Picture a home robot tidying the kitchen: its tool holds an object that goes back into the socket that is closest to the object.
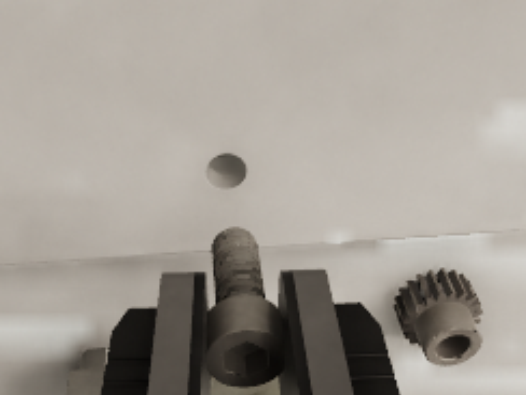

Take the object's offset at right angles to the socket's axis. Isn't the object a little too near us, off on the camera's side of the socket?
Yes
